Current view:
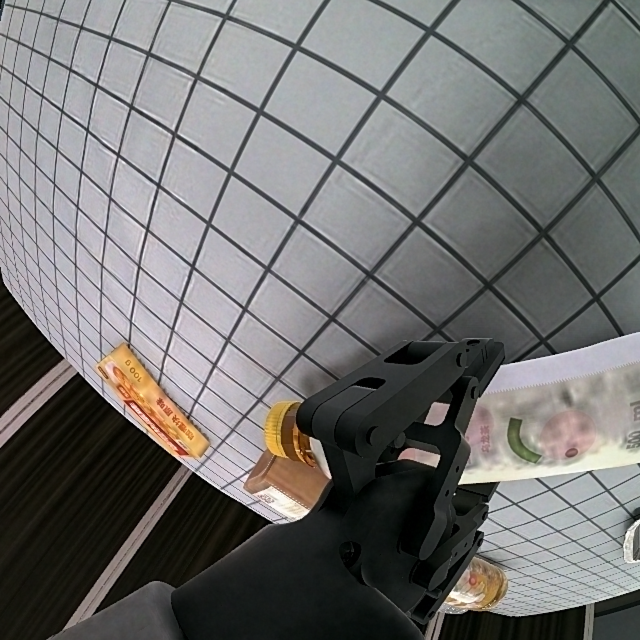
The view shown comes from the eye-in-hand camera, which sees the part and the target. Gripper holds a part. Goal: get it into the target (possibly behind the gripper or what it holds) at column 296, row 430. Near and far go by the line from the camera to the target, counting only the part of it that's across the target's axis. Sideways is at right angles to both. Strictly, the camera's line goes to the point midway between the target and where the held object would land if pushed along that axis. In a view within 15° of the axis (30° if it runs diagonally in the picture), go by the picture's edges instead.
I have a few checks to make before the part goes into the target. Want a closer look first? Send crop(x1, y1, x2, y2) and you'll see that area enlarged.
crop(220, 360, 340, 480)
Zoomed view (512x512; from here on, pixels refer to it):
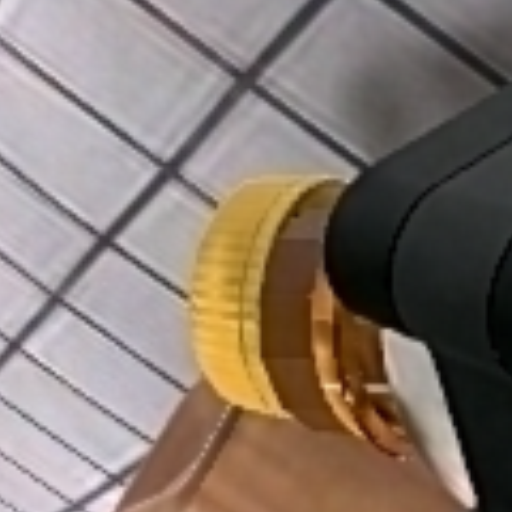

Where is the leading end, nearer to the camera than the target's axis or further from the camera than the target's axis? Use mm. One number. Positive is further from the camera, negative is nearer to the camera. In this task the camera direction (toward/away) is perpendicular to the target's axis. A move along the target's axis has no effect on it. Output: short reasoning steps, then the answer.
Leading end at (326, 319), target at (327, 299)
Gap along the axis ≈ 6.7 mm
Pushed straight in, it lands at (288, 314)
Its miss has a component of 36.8 px nearer to the camera
Scale that way ≈ 3.38 px/mm
Offset = 36.8 / 3.38 = 10.9 mm
Answer: -10.9

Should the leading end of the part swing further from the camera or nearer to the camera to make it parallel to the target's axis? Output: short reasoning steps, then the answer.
If it were straight, the part would be seen about 59° from end-on
It's seen about 55° from end-on
Its rear end leans 59 - 55 = 4° nearer to the camera, so its leading end points further from the camera
Answer: nearer
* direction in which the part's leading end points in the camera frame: [-0.86, 0.17, 0.48]
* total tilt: 7°
